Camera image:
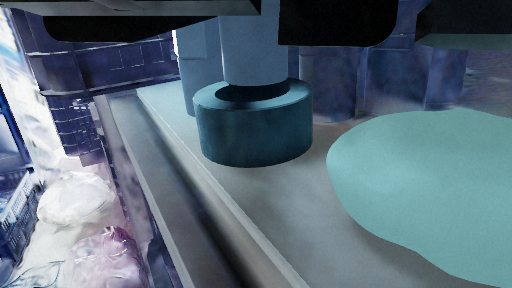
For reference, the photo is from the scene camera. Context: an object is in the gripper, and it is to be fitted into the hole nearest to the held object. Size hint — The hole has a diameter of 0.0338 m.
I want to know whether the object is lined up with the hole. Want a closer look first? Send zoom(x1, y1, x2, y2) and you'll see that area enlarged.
zoom(180, 0, 340, 160)
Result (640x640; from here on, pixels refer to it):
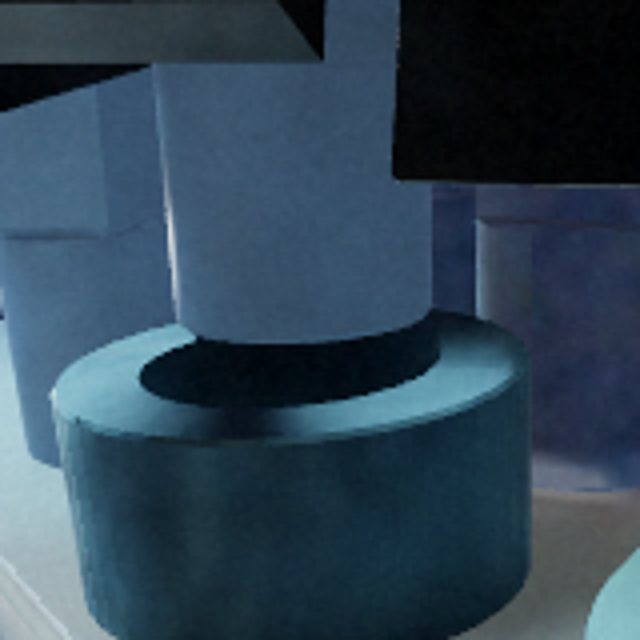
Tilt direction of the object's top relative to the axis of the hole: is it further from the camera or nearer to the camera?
Further
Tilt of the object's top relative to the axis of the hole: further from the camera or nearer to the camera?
Further
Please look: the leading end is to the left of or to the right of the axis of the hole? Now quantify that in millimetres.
2 mm right
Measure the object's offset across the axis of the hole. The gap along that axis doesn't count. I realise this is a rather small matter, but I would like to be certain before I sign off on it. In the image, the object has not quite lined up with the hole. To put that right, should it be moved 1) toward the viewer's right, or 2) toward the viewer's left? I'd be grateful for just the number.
2
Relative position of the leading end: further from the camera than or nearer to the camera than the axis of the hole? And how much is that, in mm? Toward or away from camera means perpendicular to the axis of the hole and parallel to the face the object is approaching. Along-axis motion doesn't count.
14 mm further
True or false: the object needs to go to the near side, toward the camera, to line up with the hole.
True
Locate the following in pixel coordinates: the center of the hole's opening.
[289, 361]
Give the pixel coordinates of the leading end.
[304, 316]
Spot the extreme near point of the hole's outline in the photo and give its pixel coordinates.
[291, 407]
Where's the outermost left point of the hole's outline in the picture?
[137, 374]
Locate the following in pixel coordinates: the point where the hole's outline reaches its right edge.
[440, 348]
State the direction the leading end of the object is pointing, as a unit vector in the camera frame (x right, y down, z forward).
[0.06, 0.92, 0.39]
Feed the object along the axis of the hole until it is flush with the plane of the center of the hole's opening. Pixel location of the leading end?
[305, 328]
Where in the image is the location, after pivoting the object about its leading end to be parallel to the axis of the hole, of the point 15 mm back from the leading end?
[294, 189]
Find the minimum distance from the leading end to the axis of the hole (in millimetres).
15
